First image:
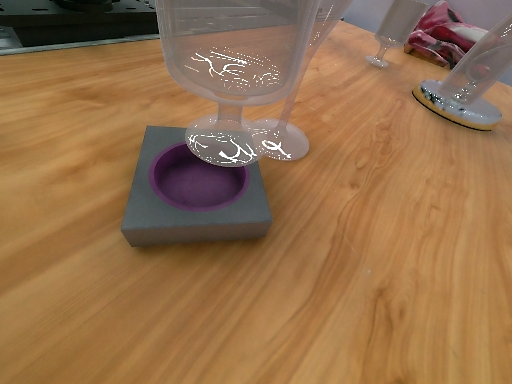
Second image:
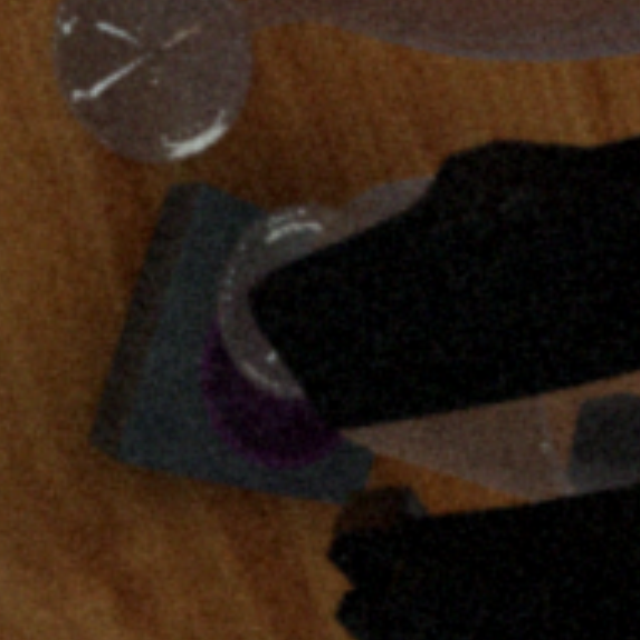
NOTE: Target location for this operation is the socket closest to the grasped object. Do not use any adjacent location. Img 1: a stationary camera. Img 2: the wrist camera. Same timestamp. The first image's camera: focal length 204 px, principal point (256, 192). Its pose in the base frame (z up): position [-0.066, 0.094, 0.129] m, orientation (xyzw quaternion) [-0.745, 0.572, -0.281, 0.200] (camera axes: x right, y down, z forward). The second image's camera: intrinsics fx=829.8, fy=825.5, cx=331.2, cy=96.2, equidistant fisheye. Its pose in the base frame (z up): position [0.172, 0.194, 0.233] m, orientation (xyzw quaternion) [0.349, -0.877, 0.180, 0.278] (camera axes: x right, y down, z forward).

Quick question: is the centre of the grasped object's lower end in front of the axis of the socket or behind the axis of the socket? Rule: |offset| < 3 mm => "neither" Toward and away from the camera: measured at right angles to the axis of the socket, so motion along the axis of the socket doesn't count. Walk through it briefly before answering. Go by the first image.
The first image: leading end at (227, 140), socket at (202, 170)
The second image: leading end at (301, 301), socket at (296, 365)
Let g be the gap along the axis, d the offset away from the first image's camera, and s the offset to the right in the first image
s ≈ 16.6 mm
In the first image it looks 21.8 mm out along the axis: 0.69 g + 0.72 d - 0.06 s = 21.8
In the second image it looks -3.0 mm out along the axis: 0.6 g - 0.8 d + 0.1 s = -3.0
Solving: g = 15.1 mm, d = 17.2 mm
Final answer: Behind
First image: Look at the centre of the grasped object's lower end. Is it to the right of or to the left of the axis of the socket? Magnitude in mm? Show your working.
Leading end at (227, 140), socket at (202, 170)
Gap along the axis ≈ 15.1 mm
Pushed straight in, it lands at (226, 156)
Its miss has a component of 23.2 px to the right
Scale that way ≈ 1.4 px/mm
Offset = 23.2 / 1.4 = 16.6 mm
Final answer: Right, 16.6 mm
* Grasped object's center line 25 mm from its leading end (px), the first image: (230, 106)
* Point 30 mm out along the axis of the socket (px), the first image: (201, 135)
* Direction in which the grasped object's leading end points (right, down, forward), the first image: [-0.17, 0.63, 0.76]
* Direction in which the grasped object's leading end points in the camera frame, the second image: [-0.60, 0.11, 0.79]
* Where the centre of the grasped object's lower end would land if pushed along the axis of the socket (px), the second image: (272, 297)
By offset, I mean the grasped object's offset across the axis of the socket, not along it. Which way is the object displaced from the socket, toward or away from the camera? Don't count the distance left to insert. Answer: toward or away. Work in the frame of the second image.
toward
